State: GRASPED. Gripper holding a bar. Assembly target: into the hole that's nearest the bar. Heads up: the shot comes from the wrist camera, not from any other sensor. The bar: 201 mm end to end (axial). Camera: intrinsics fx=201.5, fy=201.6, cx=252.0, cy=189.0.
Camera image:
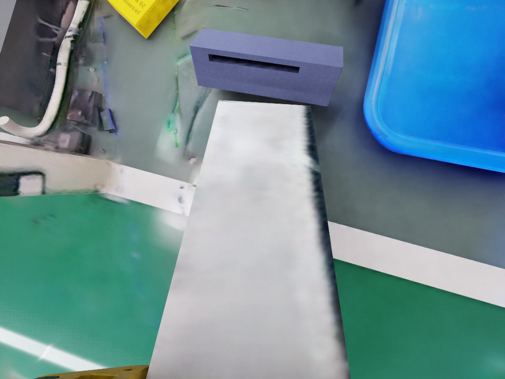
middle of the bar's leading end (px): [264, 105]
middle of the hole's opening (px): [252, 64]
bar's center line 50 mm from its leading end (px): [262, 147]
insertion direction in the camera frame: [0.22, -0.83, 0.51]
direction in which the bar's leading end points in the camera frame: [0.07, -0.84, 0.54]
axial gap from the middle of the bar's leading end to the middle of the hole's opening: 26 mm
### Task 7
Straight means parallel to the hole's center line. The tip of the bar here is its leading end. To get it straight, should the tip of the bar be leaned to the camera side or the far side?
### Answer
Lean it 4° to the camera side.
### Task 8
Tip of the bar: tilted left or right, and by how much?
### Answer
Left by 8°
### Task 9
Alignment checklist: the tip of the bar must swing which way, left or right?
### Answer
right
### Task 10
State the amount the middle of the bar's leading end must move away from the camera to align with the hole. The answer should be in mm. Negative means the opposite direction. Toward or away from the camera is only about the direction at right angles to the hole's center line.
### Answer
-14
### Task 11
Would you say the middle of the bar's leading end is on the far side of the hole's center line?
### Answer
yes
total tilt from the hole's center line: 9°
